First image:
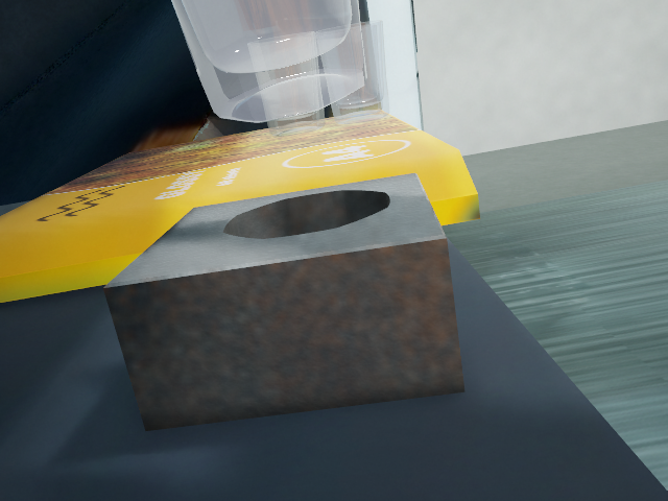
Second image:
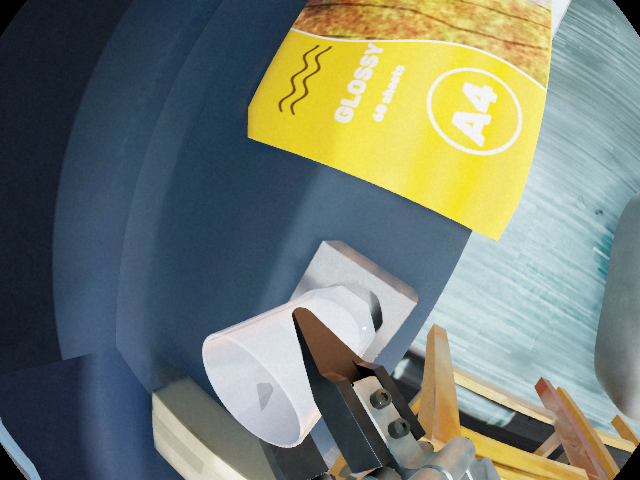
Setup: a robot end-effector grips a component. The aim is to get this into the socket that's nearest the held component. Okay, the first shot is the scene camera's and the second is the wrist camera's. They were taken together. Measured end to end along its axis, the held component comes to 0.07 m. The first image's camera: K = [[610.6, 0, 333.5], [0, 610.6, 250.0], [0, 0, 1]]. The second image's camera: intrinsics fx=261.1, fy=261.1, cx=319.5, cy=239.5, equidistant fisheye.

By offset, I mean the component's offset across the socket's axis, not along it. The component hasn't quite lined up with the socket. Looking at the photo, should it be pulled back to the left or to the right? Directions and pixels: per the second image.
It should be pulled back to the left.
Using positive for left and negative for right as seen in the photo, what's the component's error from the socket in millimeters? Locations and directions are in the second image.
-5 mm
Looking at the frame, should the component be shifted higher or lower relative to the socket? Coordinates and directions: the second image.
Lower
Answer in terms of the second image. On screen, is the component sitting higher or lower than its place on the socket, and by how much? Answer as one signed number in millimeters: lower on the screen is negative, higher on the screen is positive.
+6 mm
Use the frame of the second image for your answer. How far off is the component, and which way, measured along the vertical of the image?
6 mm toward the top
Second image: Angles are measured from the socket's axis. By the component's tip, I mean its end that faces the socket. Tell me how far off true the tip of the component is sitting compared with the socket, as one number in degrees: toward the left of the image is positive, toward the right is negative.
-9°
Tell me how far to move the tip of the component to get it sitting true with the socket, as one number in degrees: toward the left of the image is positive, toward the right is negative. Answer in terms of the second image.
9°
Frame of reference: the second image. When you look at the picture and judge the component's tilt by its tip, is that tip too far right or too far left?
The tip is too far right.
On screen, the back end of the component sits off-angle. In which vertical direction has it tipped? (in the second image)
Down
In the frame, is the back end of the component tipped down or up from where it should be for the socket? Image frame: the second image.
down
